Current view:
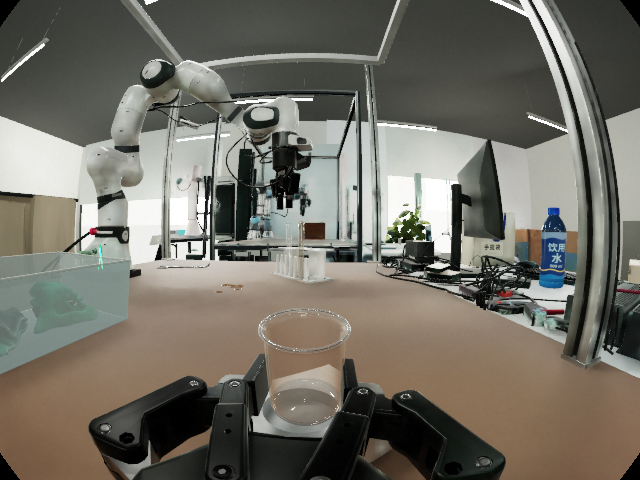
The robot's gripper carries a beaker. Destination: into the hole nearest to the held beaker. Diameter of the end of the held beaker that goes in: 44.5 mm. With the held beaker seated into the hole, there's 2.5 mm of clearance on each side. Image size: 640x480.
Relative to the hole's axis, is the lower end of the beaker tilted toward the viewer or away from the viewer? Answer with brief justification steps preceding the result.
If it were straight, the beaker would be seen about 53° from end-on
It's seen about 45° from end-on
Its top leans 53 - 45 = 8° toward the viewer, so its lower end points away from the viewer
=> Away

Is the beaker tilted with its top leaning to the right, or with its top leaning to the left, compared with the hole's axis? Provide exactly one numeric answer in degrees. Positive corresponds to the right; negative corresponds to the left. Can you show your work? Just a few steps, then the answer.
Lower end at (306, 403)
50 mm back along its center line: (304, 339)
If it were straight, that would be at (305, 334)
The difference has a component of 1.0 px to the left
At about 1.79 px/mm, that's 1.0 / 1.79 = 0.6 mm
Its top leans asin(0.6 / 50) = 1° that way, so its lower end points to the right
=> -1

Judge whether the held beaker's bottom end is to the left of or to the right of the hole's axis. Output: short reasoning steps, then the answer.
Lower end at (306, 403), hole at (301, 408)
Gap along the axis ≈ 3.2 mm
Pushed straight in, it lands at (306, 407)
Its miss has a component of 5.1 px to the right
Scale that way ≈ 1.57 px/mm
Offset = 5.1 / 1.57 = 3.2 mm
=> Right
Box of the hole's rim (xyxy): [262, 388, 340, 432]
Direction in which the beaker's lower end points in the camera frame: [-0.01, 0.99, 0.16]
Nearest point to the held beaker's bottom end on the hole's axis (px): (301, 404)
